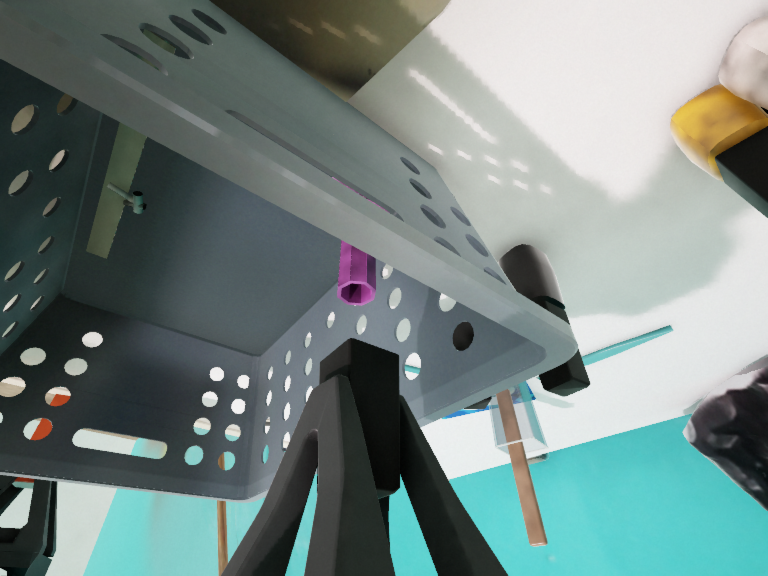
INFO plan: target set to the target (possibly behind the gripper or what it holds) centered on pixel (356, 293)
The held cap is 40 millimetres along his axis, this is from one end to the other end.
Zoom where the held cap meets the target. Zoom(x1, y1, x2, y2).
zoom(220, 250, 420, 450)
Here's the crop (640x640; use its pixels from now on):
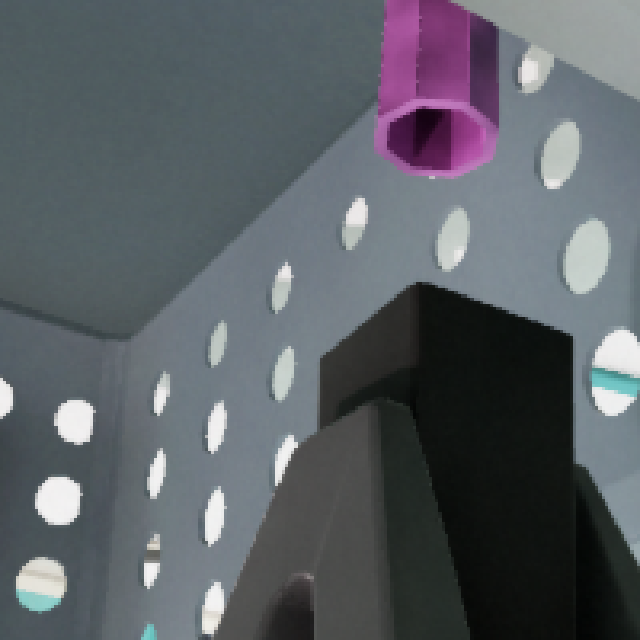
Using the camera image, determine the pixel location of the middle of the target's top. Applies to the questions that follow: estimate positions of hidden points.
[436, 139]
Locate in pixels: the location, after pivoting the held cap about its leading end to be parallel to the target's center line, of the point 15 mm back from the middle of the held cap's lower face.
[441, 491]
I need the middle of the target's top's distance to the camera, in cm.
14.3 cm
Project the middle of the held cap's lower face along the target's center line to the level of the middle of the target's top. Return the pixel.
[450, 140]
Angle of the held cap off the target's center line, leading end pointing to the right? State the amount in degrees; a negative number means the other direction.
-1
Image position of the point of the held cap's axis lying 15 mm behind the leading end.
[444, 491]
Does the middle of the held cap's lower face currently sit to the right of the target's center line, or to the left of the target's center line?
right
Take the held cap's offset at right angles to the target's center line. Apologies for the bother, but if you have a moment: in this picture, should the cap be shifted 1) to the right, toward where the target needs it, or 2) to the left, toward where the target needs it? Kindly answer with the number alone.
2
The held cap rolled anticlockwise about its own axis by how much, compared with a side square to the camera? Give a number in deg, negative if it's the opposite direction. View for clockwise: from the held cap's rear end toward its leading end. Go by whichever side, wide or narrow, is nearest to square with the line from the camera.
-34
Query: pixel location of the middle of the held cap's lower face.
[444, 350]
